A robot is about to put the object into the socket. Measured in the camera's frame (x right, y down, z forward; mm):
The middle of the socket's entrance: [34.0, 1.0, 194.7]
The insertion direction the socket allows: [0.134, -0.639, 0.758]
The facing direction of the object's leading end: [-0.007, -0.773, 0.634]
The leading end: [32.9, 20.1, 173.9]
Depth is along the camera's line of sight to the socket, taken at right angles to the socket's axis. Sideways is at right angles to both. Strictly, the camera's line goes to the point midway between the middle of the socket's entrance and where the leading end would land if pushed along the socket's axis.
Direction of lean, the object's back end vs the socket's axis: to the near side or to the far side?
far side
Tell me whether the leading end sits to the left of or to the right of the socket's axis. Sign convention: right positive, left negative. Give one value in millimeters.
+3
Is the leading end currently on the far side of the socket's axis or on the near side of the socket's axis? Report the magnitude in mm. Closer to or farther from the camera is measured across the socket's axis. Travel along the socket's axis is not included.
far side, 1 mm
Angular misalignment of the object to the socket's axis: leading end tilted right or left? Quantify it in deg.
left, 7°
